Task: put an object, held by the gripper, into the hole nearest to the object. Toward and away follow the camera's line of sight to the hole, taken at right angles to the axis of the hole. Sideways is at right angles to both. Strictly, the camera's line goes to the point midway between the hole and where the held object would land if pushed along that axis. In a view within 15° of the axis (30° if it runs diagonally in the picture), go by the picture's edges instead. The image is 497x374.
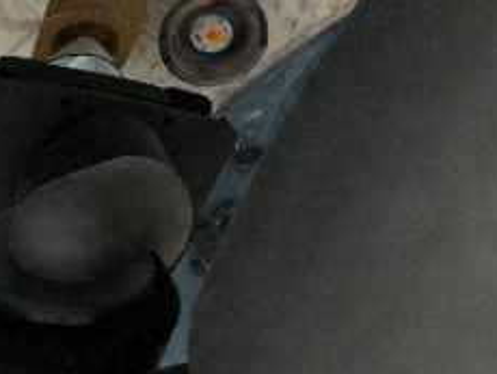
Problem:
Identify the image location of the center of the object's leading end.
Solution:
[84, 45]
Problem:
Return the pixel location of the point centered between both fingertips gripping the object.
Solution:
[69, 96]
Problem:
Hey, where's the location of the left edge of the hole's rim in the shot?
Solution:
[50, 44]
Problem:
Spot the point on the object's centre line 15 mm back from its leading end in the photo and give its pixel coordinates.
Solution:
[80, 64]
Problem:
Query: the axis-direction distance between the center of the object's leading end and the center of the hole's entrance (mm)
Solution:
2.2 mm
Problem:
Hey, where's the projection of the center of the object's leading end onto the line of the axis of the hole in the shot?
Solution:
[84, 47]
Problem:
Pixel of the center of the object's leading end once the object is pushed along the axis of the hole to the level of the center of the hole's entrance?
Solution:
[85, 42]
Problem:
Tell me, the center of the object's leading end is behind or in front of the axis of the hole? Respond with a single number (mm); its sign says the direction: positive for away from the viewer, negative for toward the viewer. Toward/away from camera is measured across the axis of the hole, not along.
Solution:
-1.6
